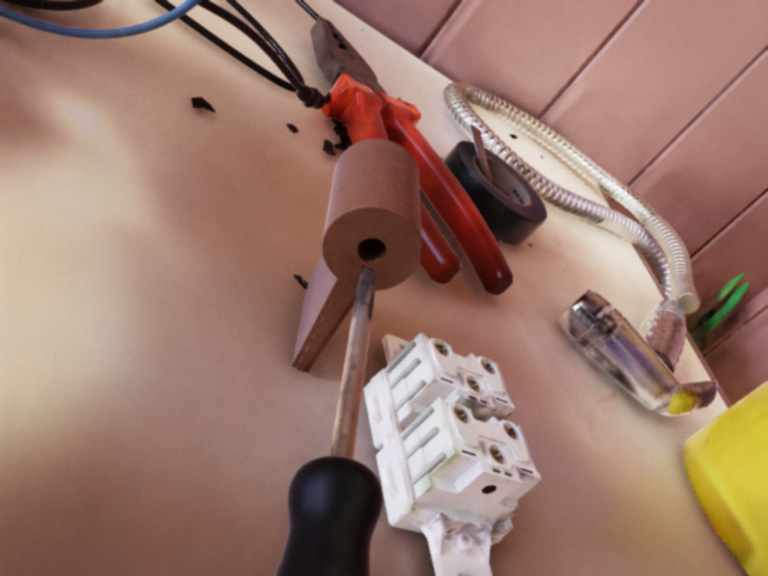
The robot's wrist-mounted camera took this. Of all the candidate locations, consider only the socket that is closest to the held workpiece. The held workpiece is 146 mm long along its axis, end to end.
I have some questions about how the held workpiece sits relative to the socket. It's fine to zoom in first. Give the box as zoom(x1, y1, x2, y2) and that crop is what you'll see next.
zoom(280, 180, 450, 350)
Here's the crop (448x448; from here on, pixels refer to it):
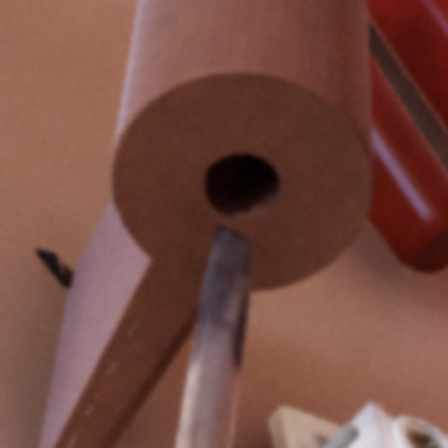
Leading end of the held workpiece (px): (235, 234)
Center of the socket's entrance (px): (242, 186)
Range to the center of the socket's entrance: 20.0 cm
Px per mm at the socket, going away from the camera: 8.3
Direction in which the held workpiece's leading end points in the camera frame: [0.08, -0.66, 0.75]
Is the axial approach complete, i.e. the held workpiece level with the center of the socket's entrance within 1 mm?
No
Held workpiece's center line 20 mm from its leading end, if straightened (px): (227, 357)
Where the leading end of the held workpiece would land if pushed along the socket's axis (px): (238, 190)
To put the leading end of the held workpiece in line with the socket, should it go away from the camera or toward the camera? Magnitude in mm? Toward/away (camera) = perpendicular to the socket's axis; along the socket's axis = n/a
0 mm
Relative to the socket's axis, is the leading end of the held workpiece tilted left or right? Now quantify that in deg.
Right, 3.0 degrees
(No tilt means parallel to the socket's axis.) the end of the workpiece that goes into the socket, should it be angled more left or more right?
left
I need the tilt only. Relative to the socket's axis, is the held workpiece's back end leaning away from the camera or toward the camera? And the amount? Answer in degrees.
Away, 6.6 degrees
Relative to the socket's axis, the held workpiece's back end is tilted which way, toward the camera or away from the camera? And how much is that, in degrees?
Away, 6.6 degrees
